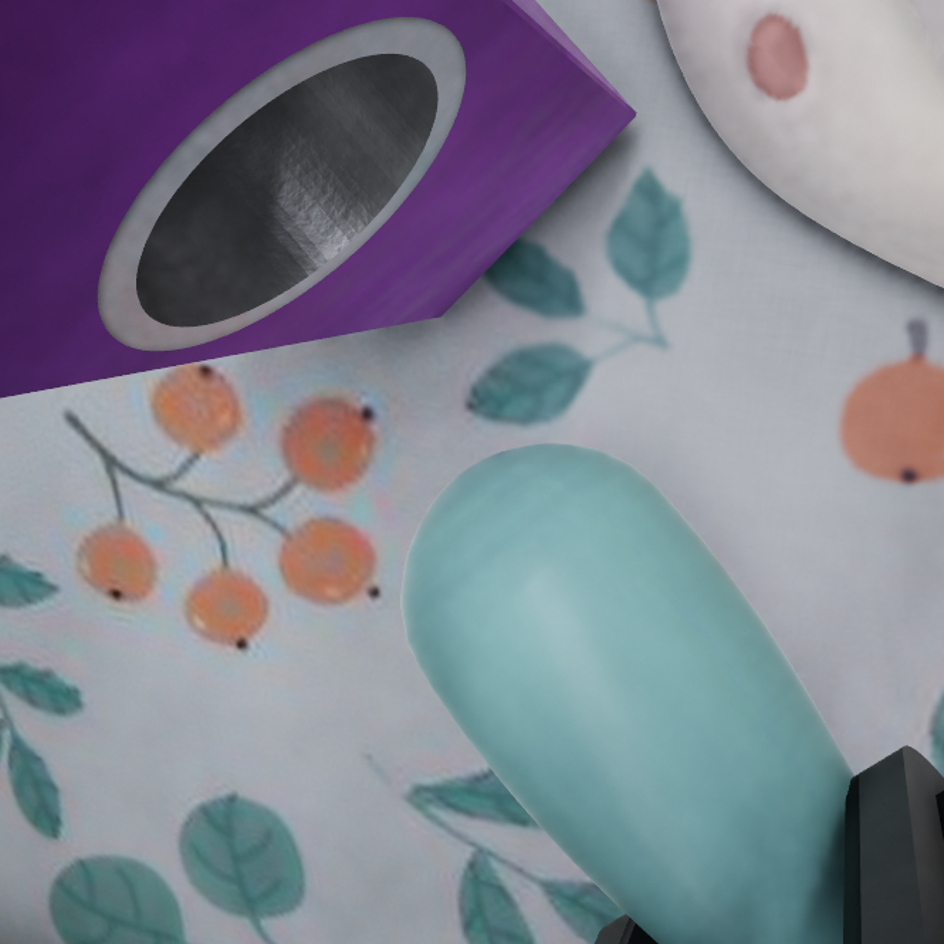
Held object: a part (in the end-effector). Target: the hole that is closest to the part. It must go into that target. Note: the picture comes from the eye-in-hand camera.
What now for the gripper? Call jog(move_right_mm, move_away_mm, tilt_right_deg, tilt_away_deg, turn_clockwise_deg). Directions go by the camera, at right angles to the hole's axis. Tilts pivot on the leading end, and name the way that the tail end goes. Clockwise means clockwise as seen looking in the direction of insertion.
jog(6.0, -9.5, 2, 8, 0)

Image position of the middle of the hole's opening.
(298, 203)

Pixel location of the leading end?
(460, 475)

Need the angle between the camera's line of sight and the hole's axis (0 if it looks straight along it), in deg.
66°

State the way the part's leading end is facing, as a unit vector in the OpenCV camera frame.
[-0.61, -0.77, 0.19]

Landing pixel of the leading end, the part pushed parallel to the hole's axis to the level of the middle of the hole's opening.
(280, 264)

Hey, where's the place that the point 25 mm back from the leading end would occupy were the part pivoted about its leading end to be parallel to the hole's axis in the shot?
(602, 642)
